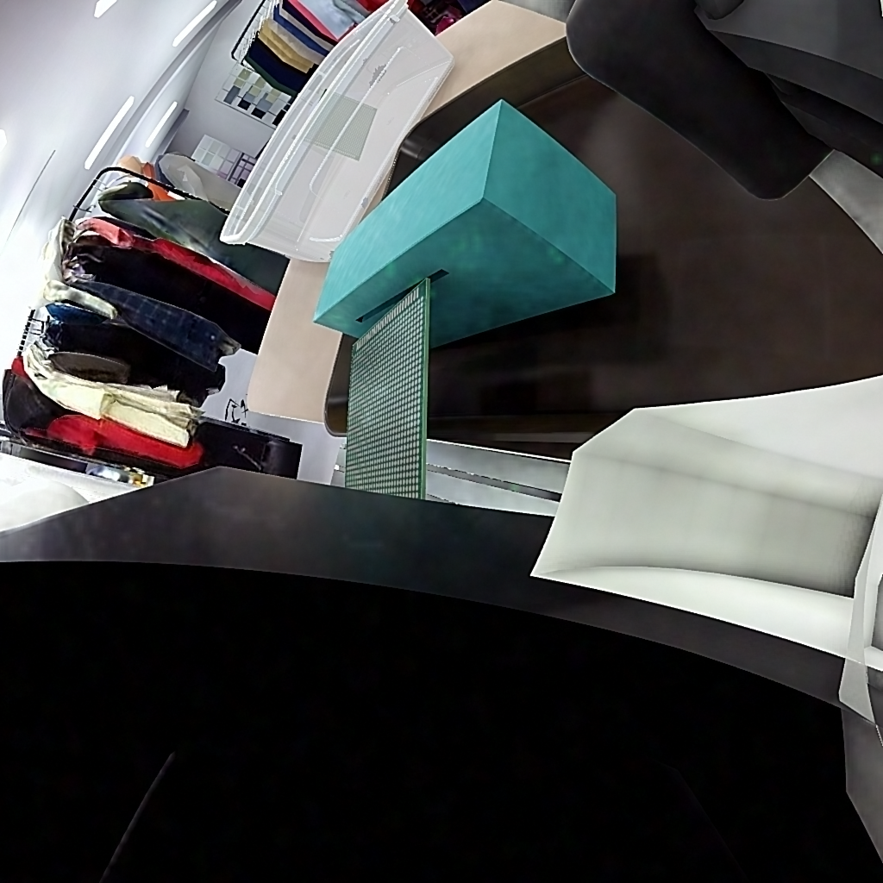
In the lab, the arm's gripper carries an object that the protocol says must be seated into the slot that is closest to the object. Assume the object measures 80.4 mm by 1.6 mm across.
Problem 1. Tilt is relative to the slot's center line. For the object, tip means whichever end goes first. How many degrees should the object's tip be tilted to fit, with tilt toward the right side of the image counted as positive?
9°

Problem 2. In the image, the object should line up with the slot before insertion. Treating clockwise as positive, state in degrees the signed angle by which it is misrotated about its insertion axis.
-4°

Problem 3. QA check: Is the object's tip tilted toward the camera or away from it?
The tip is tilted 4° away from the camera.

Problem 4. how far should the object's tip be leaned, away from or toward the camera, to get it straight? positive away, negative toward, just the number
-4°

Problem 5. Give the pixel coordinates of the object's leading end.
[384, 316]

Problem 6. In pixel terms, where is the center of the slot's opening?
[394, 300]

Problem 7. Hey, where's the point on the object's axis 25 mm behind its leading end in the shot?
[381, 367]

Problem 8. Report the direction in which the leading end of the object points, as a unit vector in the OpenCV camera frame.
[0.01, -0.99, 0.17]

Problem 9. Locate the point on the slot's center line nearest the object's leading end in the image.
[390, 317]

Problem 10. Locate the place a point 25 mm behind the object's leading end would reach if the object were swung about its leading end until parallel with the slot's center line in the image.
[372, 367]

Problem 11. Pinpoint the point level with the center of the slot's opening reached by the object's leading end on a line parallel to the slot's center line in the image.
[389, 299]
